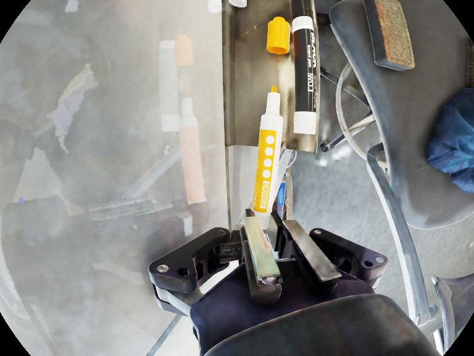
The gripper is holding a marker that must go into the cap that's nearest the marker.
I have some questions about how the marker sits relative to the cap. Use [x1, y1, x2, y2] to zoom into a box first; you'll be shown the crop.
[220, 20, 340, 140]
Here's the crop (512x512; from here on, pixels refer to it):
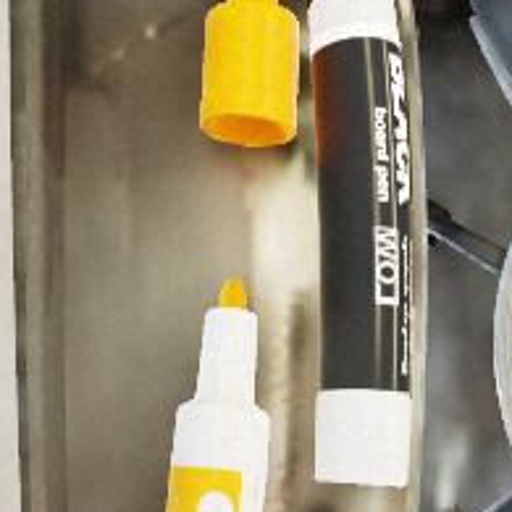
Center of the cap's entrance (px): x=247, y=130
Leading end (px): x=234, y=280
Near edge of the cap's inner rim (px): x=248, y=116
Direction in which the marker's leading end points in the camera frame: [0.08, -0.97, -0.23]
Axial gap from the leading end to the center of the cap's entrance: 3.07 cm
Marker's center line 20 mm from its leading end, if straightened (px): x=225, y=386
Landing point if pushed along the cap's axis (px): x=243, y=129

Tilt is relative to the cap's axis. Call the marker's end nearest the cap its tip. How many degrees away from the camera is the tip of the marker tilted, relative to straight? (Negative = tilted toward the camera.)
5°

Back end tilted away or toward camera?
toward
